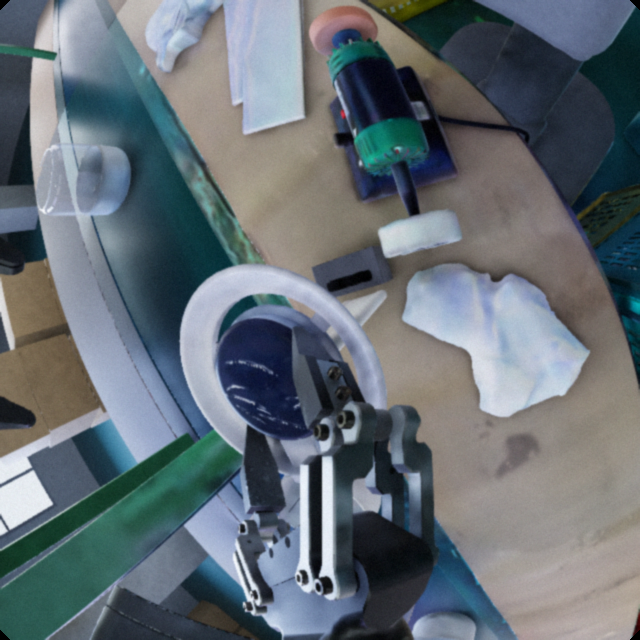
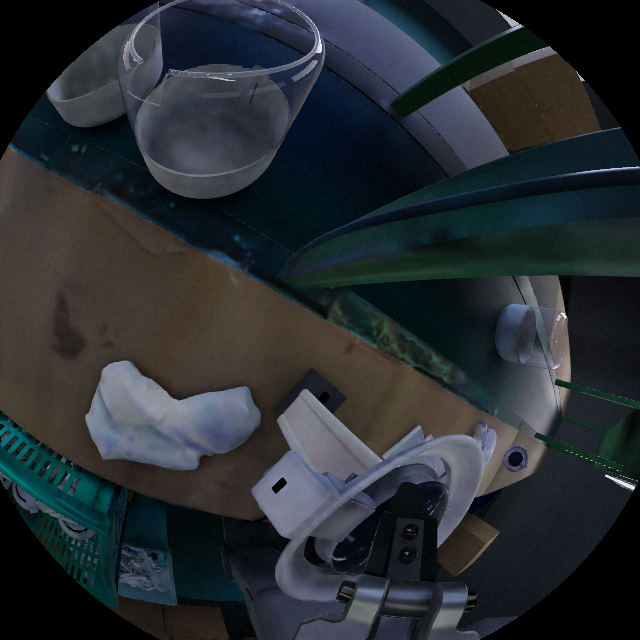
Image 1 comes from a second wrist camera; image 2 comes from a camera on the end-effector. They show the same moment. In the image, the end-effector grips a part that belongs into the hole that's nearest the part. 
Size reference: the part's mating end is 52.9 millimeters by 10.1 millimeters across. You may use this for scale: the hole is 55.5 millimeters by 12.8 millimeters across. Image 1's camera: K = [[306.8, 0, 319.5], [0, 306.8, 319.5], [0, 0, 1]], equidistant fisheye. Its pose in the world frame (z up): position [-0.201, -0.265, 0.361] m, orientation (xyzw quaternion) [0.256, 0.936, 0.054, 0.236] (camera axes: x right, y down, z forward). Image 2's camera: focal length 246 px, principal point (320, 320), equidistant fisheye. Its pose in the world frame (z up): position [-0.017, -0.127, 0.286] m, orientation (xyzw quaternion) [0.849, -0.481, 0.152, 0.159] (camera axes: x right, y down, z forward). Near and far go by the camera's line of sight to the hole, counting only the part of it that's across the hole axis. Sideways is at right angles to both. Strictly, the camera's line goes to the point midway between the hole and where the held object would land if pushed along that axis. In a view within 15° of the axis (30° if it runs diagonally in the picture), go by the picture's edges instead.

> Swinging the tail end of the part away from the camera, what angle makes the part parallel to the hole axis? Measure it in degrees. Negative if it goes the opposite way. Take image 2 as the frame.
4
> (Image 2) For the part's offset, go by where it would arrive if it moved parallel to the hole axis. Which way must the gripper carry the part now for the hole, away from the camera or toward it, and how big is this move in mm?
Away from the camera, 22.4 mm.
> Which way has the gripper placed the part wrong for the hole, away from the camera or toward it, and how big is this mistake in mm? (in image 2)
Toward the camera, 22.4 mm.
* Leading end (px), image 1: (364, 300)
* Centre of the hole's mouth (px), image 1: (348, 281)
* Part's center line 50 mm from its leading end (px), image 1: (350, 312)
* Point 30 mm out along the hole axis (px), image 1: (339, 284)
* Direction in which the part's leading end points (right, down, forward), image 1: [0.39, -0.29, 0.87]
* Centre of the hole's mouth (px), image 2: (313, 410)
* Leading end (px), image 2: (293, 406)
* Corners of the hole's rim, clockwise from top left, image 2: (324, 390), (331, 396), (301, 428), (294, 423)
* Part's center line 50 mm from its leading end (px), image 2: (306, 426)
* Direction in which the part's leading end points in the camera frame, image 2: [-0.37, -0.07, 0.93]
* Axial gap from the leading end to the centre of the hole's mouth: 1.3 mm
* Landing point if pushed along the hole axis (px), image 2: (292, 406)
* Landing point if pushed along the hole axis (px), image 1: (364, 299)
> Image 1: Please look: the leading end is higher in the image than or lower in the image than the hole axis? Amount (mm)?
Lower, 26.2 mm
